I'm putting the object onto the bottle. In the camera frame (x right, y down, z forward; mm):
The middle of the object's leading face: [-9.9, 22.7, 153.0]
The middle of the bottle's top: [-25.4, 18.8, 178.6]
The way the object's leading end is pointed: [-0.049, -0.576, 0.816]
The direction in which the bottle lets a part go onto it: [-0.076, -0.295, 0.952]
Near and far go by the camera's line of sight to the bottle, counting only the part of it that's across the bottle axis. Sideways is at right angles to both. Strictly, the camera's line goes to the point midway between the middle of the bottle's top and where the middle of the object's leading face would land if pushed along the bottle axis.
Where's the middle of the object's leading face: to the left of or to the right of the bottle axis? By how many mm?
13 mm right
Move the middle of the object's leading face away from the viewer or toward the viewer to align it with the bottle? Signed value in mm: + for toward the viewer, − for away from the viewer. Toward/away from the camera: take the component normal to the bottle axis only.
-5
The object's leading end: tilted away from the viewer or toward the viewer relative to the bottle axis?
toward
